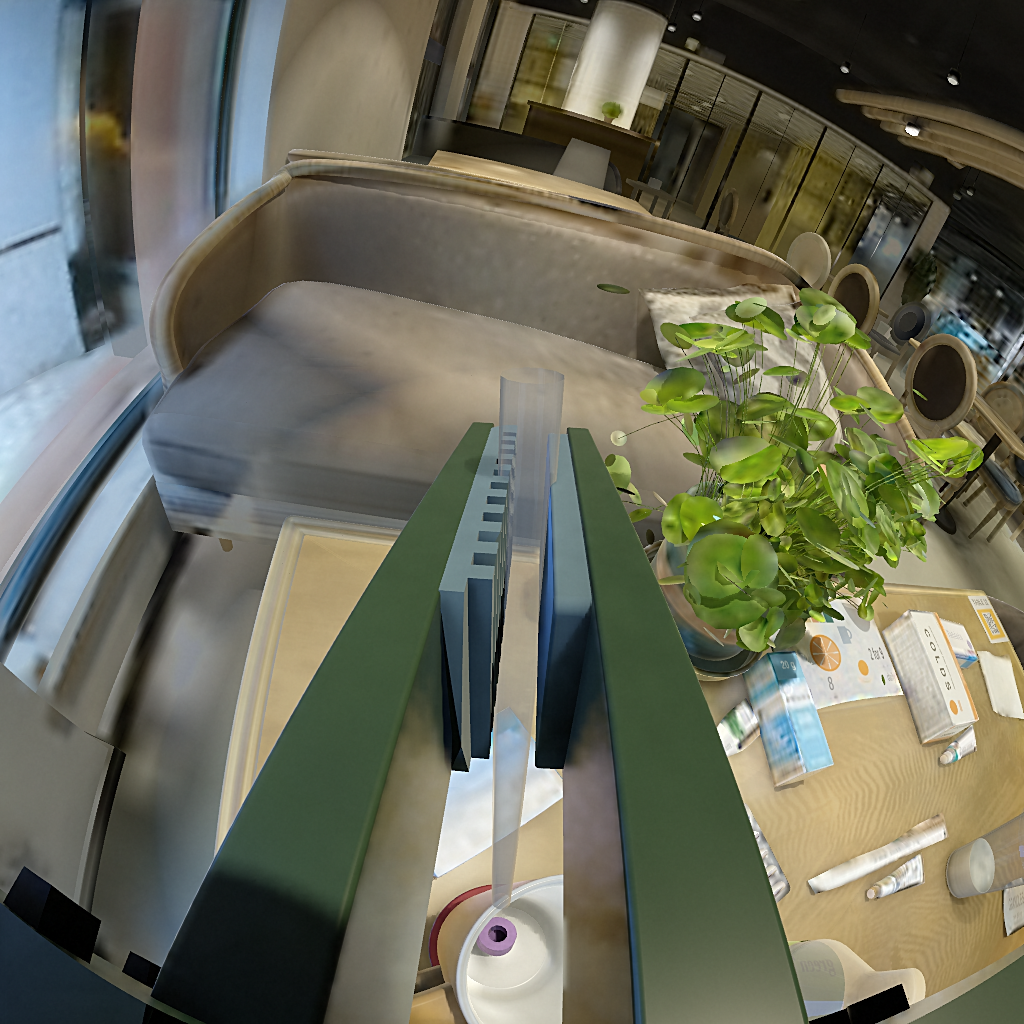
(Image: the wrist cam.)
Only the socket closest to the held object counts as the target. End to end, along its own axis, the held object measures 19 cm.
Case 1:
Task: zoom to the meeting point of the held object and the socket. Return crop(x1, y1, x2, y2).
crop(450, 880, 550, 980)
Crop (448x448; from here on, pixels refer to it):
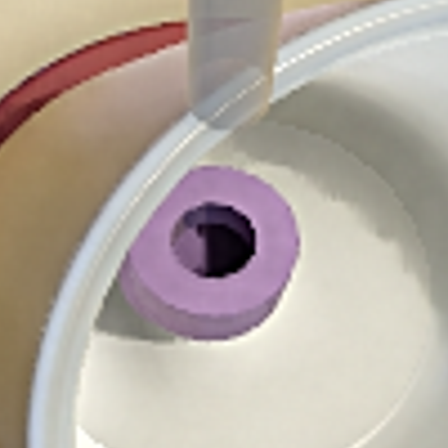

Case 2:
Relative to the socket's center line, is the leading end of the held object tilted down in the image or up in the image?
Down

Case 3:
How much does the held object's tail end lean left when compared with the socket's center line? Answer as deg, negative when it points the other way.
0

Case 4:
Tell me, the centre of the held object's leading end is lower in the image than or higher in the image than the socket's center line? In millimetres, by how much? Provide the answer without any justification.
Higher, 3.7 mm

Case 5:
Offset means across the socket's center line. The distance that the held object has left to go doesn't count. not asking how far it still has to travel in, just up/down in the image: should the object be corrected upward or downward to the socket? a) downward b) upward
a

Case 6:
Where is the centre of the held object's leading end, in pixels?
(228, 94)

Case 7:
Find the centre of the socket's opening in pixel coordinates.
(213, 240)

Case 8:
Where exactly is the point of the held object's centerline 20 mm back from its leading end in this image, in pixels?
(233, 34)

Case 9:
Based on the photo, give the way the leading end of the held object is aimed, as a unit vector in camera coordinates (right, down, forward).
[-0.03, 0.86, 0.51]

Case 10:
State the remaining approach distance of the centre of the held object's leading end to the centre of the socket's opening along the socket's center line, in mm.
Can't tell exactly from nearly end-on: probably 57 to 87 mm. A side view would help.

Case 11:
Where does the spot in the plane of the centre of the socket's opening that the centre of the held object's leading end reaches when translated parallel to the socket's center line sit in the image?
(215, 212)

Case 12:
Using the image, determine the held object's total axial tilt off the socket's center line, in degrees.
4°
